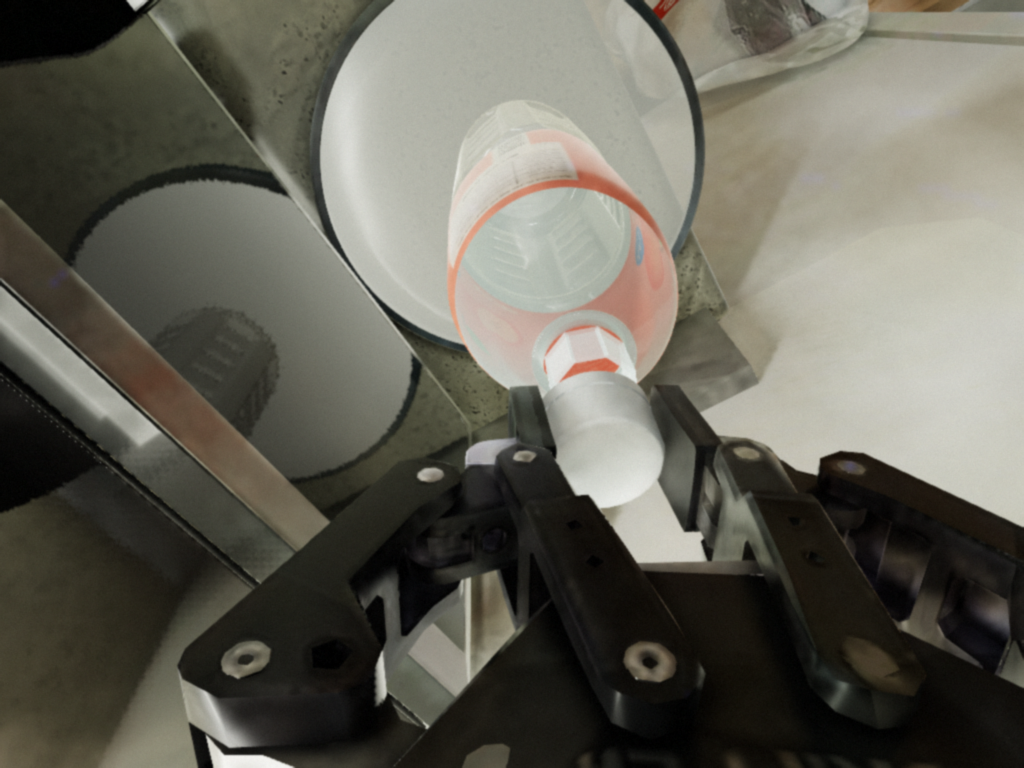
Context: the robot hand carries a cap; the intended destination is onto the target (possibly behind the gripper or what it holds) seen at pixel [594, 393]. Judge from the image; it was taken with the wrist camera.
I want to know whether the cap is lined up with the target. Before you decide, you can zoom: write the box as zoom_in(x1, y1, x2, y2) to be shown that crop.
zoom_in(500, 310, 690, 500)
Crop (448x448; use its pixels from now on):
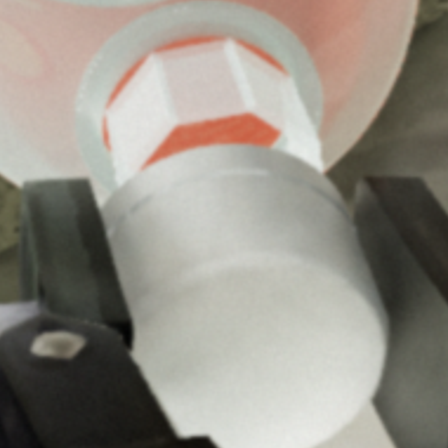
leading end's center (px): (216, 253)
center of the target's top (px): (222, 196)
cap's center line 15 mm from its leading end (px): (241, 340)
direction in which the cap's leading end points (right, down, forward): [-0.07, -0.58, 0.81]
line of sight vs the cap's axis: 40 degrees
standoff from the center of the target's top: 8.6 mm
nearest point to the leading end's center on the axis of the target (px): (234, 235)
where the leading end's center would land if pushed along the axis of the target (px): (205, 213)
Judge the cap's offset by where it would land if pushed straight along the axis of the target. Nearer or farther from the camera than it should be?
farther
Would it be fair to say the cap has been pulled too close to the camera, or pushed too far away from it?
pushed
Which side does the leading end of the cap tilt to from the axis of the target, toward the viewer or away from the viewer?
toward
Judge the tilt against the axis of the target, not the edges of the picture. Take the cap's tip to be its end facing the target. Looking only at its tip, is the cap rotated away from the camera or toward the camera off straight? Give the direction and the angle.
Toward the camera, 6°
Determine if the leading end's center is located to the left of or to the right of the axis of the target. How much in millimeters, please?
2.5 mm left
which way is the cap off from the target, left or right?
left
